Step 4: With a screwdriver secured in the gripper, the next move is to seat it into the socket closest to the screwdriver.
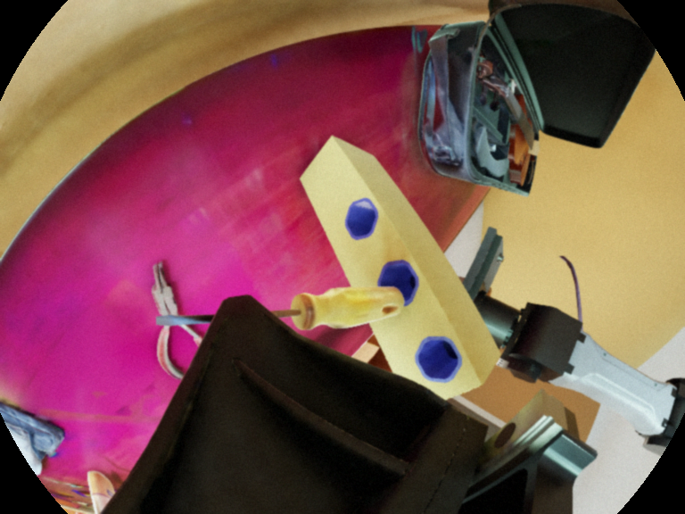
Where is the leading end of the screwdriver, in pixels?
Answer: x=393, y=300
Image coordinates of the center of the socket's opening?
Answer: x=397, y=283
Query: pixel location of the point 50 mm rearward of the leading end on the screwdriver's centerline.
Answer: x=329, y=309
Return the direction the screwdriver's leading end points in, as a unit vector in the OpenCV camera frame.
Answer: [0.72, 0.05, 0.69]
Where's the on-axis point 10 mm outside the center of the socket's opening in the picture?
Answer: x=388, y=284
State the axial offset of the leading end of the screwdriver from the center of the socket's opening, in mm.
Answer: 5 mm
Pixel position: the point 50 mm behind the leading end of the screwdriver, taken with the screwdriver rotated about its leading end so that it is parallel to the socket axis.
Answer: x=332, y=311
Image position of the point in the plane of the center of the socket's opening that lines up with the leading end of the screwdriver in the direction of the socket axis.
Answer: x=397, y=300
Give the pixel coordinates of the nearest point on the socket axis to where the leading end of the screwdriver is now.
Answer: x=392, y=283
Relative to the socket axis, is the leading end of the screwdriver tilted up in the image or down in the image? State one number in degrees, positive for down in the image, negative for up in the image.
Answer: 1
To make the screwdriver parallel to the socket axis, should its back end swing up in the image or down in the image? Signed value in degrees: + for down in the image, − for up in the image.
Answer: 1
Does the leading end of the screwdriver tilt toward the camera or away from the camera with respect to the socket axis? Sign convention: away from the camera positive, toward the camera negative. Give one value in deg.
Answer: -2
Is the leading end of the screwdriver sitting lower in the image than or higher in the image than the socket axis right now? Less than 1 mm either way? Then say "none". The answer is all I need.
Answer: Lower
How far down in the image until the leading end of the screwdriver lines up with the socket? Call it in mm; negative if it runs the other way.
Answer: -10
